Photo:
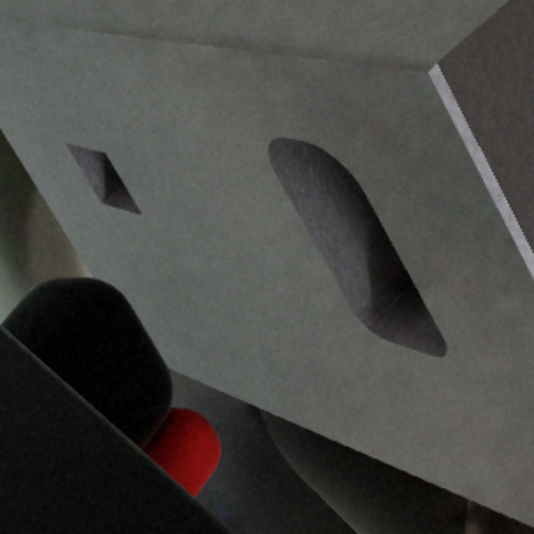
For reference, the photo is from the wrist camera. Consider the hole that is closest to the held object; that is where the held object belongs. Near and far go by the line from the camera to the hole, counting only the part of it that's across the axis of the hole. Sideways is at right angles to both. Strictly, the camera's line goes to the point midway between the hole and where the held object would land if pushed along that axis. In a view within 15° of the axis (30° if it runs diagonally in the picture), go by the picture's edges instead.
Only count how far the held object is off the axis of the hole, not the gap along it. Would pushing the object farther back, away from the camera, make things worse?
Yes

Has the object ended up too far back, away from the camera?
Yes

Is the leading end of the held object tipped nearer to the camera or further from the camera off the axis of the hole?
further

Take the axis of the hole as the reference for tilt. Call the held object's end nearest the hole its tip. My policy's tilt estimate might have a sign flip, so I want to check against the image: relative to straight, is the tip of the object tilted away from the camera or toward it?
The tip is tilted away from the camera.

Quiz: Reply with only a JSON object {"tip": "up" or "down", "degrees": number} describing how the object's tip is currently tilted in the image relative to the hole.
{"tip": "up", "degrees": 10}

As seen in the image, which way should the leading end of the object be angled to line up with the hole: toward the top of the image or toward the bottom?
bottom

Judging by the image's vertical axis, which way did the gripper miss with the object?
Up

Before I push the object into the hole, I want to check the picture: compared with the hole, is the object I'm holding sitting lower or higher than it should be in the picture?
higher

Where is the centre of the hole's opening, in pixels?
[353, 246]

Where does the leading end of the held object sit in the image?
[139, 356]

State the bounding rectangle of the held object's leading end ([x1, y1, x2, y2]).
[58, 264, 227, 446]

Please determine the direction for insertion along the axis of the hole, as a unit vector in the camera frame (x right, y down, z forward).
[0.76, -0.60, 0.24]

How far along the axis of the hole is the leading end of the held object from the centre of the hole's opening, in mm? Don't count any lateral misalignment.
16.6 mm

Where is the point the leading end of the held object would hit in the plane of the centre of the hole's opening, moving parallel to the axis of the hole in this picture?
[288, 226]
